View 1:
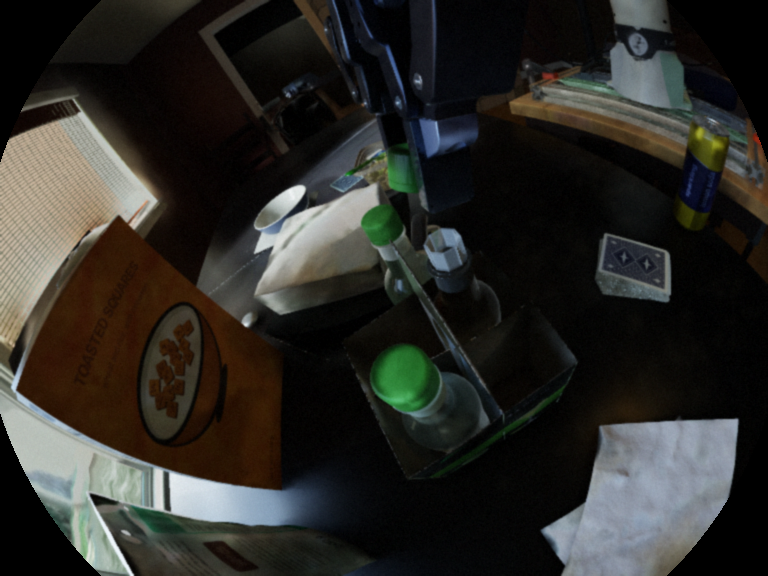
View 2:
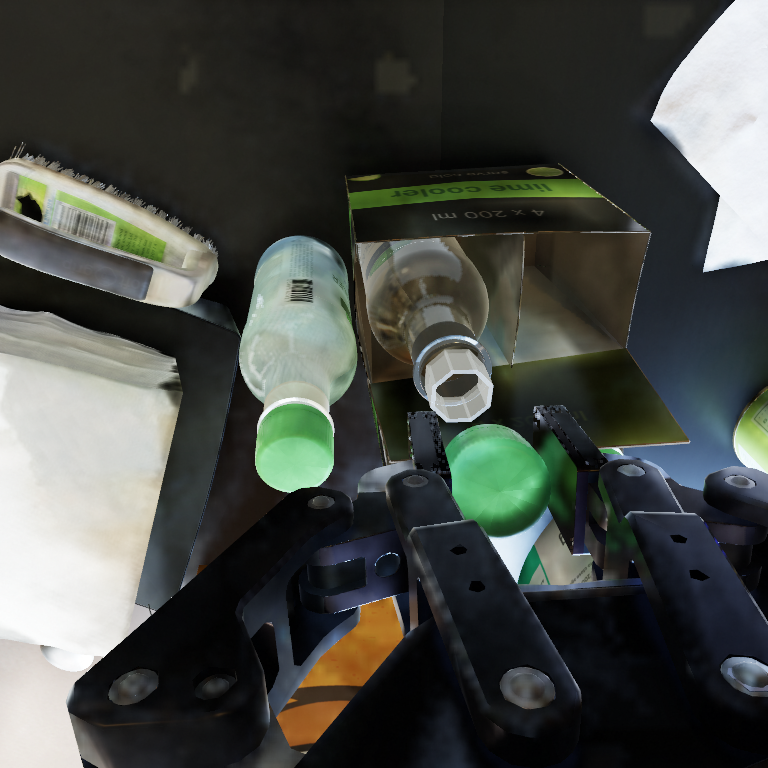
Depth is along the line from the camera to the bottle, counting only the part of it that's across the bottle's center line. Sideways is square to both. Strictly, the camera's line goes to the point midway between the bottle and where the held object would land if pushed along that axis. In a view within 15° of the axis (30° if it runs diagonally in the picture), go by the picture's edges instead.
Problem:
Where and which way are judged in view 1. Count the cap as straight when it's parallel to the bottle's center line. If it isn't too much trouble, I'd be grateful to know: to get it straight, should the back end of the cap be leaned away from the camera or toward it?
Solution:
Toward
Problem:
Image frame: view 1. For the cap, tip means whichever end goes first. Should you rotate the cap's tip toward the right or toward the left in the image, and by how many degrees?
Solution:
Toward the right, 20°
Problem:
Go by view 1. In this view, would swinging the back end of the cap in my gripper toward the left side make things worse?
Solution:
No
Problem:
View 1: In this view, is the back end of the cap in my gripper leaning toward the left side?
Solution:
No
